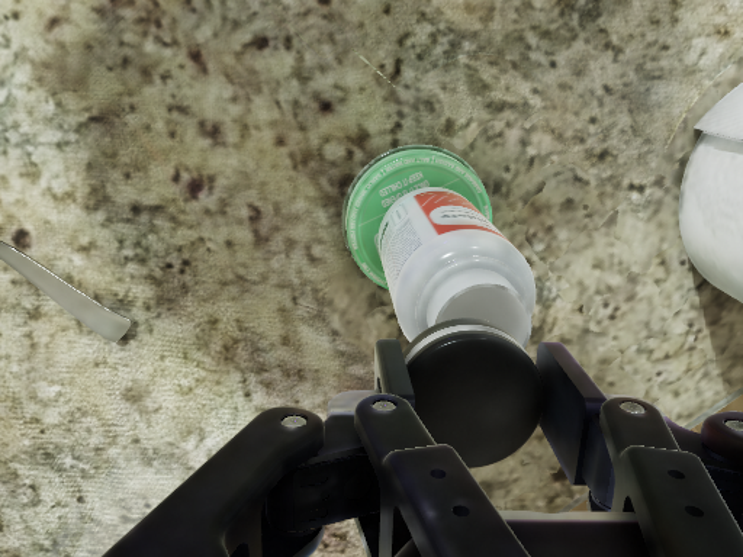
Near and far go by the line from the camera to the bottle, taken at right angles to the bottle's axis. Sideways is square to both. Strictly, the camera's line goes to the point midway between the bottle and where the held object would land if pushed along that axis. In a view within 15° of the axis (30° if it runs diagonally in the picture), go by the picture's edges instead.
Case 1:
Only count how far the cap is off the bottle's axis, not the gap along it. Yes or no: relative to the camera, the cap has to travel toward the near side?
Yes

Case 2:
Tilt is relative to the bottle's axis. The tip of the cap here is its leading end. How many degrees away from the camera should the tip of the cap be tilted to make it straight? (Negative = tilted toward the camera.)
-5.2°

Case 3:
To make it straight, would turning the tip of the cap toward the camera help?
Yes

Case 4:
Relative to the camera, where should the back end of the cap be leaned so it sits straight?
Away from the camera

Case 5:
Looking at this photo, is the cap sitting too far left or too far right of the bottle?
It's sitting too far left.
